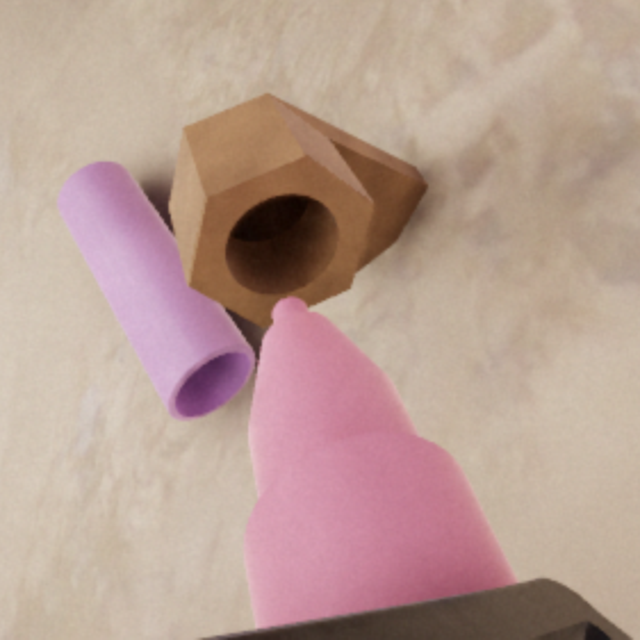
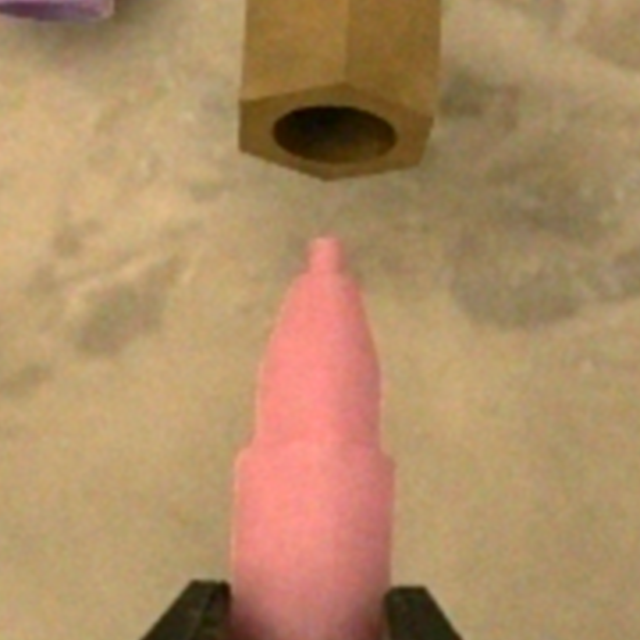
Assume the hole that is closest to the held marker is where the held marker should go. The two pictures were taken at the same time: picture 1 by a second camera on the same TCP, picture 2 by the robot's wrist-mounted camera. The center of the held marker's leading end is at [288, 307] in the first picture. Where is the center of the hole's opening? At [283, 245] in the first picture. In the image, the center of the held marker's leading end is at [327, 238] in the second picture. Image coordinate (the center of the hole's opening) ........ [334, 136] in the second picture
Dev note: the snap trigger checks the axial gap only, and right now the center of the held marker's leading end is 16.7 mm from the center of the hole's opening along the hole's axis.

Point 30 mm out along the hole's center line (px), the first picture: [353, 402]
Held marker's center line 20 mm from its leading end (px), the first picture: [328, 430]
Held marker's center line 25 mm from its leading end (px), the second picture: [319, 418]
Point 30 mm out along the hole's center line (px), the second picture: [322, 347]
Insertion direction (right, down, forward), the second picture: [0.05, -0.99, 0.15]
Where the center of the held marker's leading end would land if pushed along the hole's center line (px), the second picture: [334, 119]
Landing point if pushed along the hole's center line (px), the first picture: [257, 232]
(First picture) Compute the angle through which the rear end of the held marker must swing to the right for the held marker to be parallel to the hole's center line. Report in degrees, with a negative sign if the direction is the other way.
+3
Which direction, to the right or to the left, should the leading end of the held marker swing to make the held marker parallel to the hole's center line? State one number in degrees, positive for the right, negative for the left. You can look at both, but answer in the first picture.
-3
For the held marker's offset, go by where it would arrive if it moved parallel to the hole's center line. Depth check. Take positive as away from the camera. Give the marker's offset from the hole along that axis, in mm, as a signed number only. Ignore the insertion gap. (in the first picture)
-4.1
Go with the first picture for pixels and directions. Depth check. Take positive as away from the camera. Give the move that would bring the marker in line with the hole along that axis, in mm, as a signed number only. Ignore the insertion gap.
+4.1
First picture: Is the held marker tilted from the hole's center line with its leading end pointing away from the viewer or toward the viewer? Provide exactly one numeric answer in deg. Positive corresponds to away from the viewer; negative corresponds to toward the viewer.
+5
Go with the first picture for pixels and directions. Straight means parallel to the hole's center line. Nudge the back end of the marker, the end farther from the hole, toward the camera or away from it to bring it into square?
Away from it
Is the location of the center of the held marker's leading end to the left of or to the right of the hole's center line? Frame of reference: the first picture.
Left
